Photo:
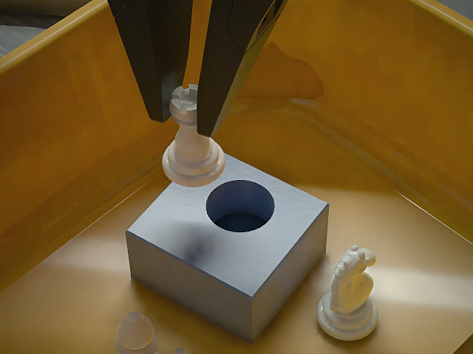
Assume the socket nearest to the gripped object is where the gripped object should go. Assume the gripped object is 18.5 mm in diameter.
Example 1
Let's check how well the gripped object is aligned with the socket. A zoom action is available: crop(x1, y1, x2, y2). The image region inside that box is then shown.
crop(90, 30, 360, 300)
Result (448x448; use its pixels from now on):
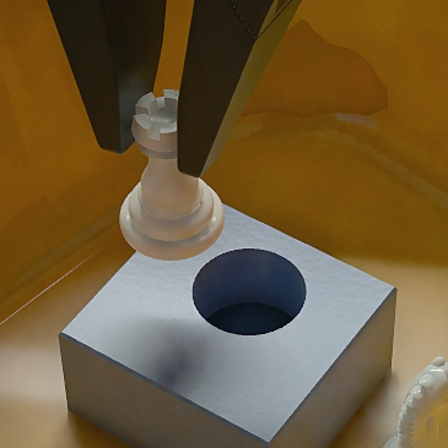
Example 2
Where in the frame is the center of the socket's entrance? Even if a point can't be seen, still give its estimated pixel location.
(249, 291)
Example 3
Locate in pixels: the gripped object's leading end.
(172, 224)
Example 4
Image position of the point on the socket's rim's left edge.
(191, 293)
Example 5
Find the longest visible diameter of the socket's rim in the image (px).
114 px
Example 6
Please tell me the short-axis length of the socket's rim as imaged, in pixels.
87 px
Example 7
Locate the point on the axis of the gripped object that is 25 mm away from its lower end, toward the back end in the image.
(165, 124)
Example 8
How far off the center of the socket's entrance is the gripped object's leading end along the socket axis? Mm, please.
18.8 mm
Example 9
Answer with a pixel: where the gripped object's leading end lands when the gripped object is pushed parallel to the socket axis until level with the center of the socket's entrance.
(176, 292)
